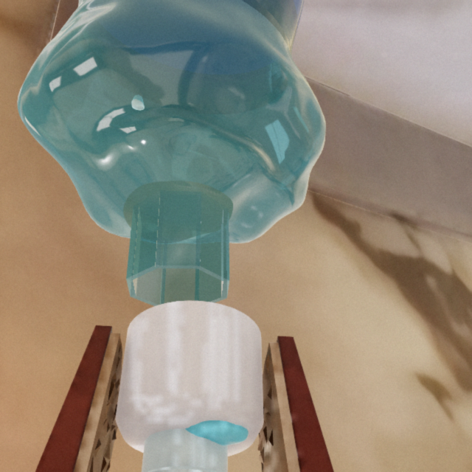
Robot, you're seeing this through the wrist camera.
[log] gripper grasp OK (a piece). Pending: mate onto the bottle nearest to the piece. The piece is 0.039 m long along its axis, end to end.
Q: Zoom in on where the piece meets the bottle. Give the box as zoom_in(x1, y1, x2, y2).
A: zoom_in(70, 182, 360, 472)
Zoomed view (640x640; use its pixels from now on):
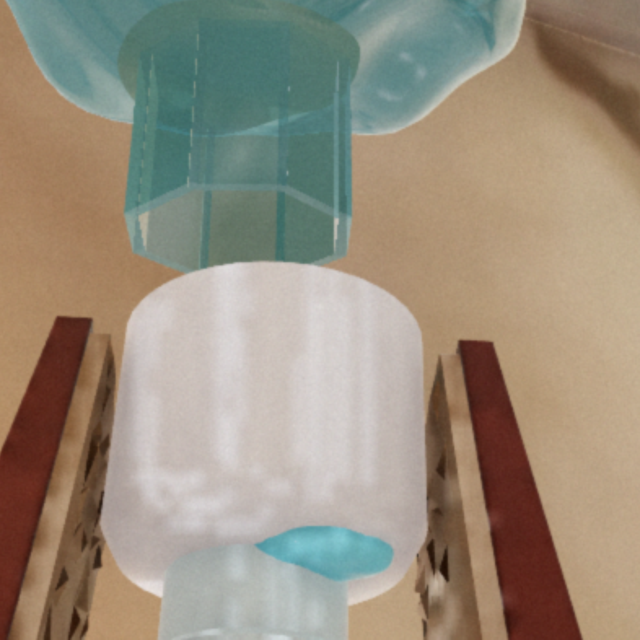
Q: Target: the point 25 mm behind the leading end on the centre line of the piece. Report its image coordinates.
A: [262, 585]
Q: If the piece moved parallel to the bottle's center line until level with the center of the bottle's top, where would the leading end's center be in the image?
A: [277, 244]
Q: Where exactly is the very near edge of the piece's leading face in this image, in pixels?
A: [280, 261]
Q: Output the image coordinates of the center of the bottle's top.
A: [239, 235]
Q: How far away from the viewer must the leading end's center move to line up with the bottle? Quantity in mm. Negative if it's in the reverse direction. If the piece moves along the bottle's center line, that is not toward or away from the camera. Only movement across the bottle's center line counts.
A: -2.0
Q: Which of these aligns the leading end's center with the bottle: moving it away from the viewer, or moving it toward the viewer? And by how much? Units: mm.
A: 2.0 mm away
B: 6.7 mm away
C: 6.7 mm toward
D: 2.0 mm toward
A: D
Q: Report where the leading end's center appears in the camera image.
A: [274, 345]
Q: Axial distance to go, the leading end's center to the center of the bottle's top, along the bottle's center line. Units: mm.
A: 11.7 mm
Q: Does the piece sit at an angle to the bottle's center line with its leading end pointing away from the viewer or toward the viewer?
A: Away
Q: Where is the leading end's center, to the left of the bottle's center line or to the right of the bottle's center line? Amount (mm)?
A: Right, 4.2 mm
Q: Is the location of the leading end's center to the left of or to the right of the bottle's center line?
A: Right
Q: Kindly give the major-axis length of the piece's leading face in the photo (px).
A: 295 px
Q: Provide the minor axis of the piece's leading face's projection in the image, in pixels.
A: 153 px
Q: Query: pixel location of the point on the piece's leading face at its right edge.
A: [421, 351]
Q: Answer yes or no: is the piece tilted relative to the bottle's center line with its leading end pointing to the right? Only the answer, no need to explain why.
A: Yes
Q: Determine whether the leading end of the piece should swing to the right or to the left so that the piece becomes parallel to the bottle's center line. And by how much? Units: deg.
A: Left, 1.7 degrees
